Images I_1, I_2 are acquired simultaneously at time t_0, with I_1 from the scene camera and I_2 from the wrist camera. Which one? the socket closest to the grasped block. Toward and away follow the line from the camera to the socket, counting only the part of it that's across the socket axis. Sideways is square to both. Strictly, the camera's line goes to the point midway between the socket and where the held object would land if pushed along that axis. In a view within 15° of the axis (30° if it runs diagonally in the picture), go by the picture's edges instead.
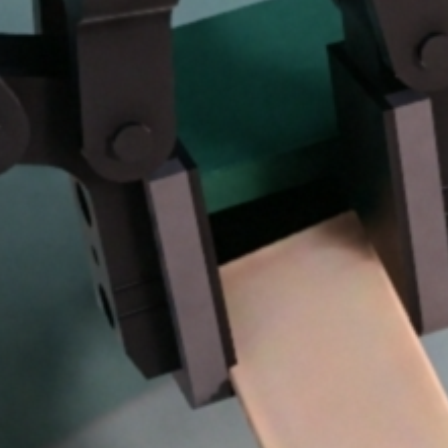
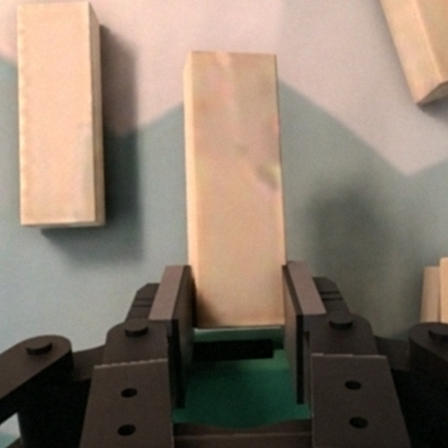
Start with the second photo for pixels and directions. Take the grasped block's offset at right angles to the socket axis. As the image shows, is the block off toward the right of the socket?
Yes
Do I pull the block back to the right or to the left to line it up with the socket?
left
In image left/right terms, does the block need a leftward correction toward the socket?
Yes
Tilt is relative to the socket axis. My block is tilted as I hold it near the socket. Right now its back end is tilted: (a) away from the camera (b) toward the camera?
a
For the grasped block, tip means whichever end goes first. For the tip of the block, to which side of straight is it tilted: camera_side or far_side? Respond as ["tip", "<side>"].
["tip", "camera_side"]
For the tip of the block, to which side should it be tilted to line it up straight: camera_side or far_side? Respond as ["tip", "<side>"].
["tip", "far_side"]
